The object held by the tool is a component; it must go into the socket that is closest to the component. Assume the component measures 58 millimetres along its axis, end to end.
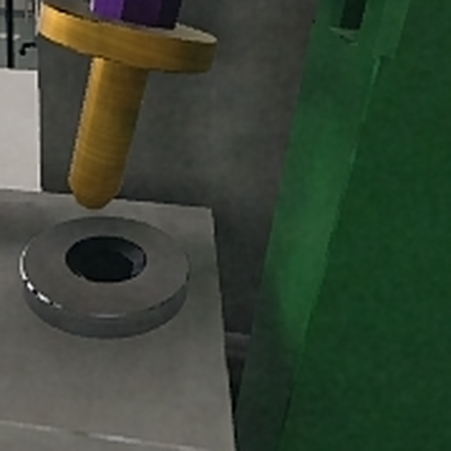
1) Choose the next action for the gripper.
Tilt the component's upper end 10 degrees to the left, pivoting on its lower end. Shift the component 2.6 mm to the right and 3.7 mm nearer to the camera. Then push it straight in.
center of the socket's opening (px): [106, 257]
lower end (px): [90, 202]
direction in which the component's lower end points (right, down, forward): [-0.22, 0.90, 0.37]
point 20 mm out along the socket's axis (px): [110, 136]
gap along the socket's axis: 7.7 mm
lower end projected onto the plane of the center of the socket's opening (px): [89, 244]
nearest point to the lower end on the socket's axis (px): [107, 214]
